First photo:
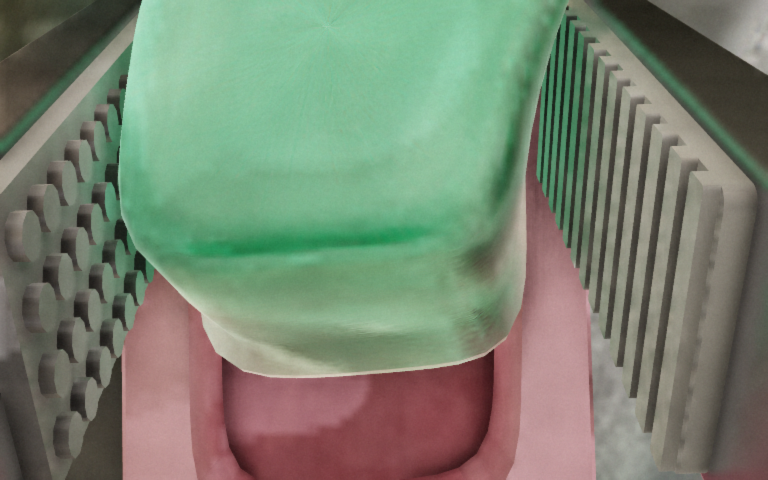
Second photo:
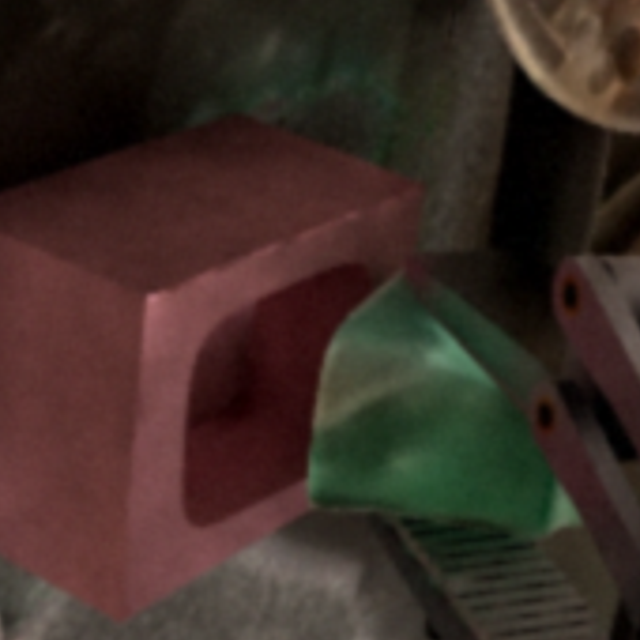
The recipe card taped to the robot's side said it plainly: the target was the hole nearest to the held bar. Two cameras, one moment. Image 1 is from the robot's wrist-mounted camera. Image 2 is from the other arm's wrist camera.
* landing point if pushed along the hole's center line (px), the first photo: (364, 195)
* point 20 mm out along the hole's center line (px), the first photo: (355, 341)
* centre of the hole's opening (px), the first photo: (357, 332)
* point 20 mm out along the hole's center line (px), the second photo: (367, 438)
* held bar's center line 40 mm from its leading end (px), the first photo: (357, 34)
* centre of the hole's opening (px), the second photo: (278, 395)
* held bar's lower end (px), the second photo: (366, 384)
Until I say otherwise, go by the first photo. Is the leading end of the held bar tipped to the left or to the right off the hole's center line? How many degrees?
right, 0.6°
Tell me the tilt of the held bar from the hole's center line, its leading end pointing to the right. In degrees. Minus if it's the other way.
0.6
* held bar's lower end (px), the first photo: (364, 190)
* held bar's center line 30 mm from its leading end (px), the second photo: (519, 433)
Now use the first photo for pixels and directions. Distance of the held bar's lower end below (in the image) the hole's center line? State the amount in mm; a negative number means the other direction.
-18.1
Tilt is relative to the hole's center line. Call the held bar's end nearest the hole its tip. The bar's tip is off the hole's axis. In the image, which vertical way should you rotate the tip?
Up
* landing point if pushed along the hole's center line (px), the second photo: (339, 371)
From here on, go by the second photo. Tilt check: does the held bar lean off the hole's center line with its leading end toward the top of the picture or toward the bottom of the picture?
down
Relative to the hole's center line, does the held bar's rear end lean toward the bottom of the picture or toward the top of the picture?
up
